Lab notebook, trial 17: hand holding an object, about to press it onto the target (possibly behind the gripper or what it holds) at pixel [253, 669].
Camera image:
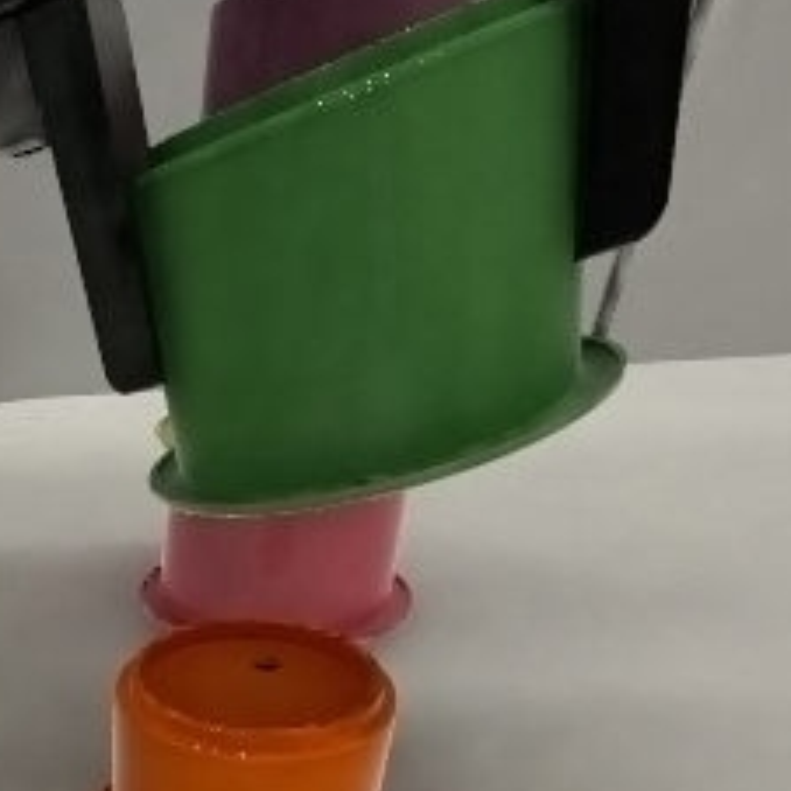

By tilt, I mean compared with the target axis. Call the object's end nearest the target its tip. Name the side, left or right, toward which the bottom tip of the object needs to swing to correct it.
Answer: left

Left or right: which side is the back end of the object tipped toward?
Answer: Left

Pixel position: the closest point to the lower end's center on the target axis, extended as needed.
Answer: [278, 447]

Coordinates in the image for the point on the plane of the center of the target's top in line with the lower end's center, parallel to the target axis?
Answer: [323, 650]

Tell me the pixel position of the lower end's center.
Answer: [361, 432]

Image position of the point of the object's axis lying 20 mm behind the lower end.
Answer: [346, 255]

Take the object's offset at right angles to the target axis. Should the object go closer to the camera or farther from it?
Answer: Closer

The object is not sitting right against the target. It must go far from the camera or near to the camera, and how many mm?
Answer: Near to the camera, by 7.7 mm.

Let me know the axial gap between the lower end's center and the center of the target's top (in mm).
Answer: 31.2
